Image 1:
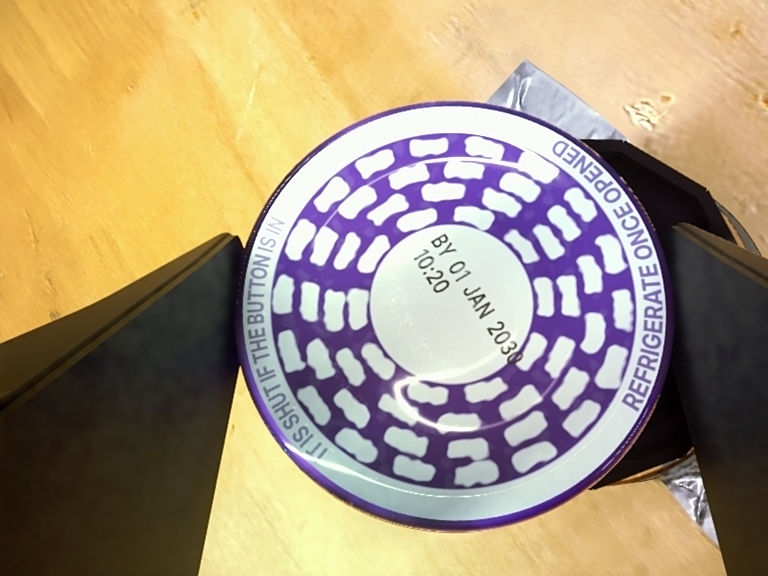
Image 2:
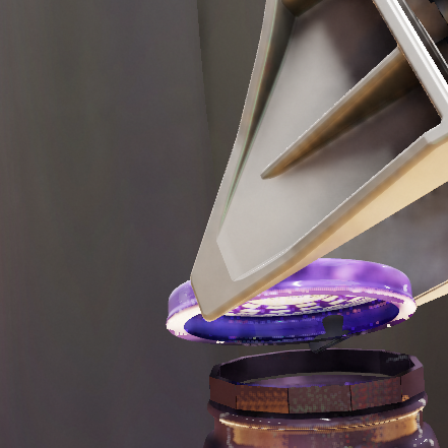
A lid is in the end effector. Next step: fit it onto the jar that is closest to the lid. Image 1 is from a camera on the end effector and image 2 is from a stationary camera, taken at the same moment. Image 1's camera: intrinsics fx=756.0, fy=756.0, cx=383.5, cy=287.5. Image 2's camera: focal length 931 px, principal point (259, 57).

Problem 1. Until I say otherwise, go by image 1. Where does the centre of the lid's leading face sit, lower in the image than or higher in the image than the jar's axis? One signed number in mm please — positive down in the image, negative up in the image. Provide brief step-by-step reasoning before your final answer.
Leading end at (449, 311), jar at (560, 308)
Gap along the axis ≈ 14.1 mm
Pushed straight on, it lands at (469, 314)
Its miss has a component of 4.2 px down in the image
Scale that way ≈ 5.78 px/mm
Offset = 4.2 / 5.78 = 0.7 mm
=> +0.7

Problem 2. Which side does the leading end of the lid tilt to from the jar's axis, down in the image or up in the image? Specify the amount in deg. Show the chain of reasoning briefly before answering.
Leading end at (449, 311)
10 mm back along its center line: (451, 298)
If it were straight, that would be at (432, 309)
The difference has a component of 10.5 px up in the image
At about 6.85 px/mm, that's 10.5 / 6.85 = 1.5 mm
Its back end leans asin(1.5 / 10) = 9° that way, so its leading end points down in the image
=> Down, 9 degrees
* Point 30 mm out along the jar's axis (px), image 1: (535, 300)
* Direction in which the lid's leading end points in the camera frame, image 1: [0.05, 0.22, 0.98]
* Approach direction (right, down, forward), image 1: [0.33, 0.06, 0.94]
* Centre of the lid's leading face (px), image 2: (291, 321)
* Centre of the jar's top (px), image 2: (314, 365)
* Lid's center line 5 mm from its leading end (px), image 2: (290, 302)
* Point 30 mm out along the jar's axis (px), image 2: (308, 256)
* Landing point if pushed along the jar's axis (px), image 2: (294, 376)
